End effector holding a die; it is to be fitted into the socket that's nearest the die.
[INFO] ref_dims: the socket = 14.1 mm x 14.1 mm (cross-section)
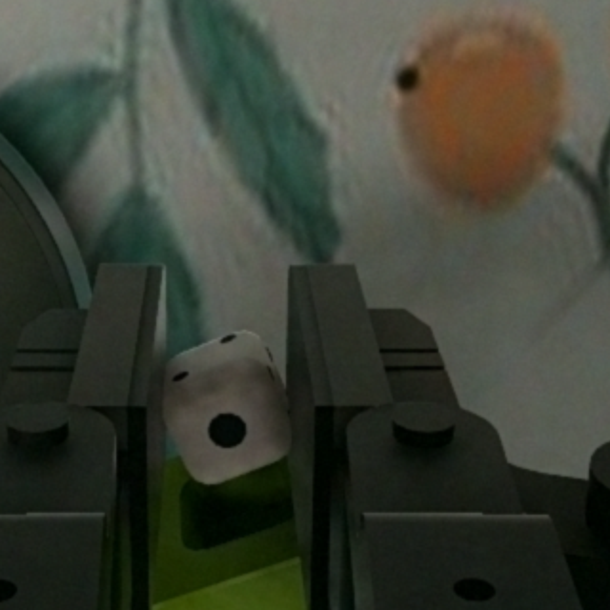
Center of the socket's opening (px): (239, 497)
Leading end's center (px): (249, 454)
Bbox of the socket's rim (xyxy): [178, 440, 305, 557]
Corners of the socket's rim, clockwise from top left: (178, 479), (293, 440), (305, 515), (181, 557)
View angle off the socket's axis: 55°
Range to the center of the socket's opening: 17.3 cm
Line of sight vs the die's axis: 66°
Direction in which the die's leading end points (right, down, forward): [0.39, 0.87, 0.30]
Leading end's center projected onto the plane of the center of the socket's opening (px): (269, 499)
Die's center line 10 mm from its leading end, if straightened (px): (215, 381)
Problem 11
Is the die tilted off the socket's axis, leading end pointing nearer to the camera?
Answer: Yes
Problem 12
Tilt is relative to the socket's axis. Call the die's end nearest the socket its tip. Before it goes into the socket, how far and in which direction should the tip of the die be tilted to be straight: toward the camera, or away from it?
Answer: 10° away from the camera
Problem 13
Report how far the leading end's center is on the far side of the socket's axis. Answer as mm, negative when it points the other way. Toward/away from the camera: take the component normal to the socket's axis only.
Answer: -2.8
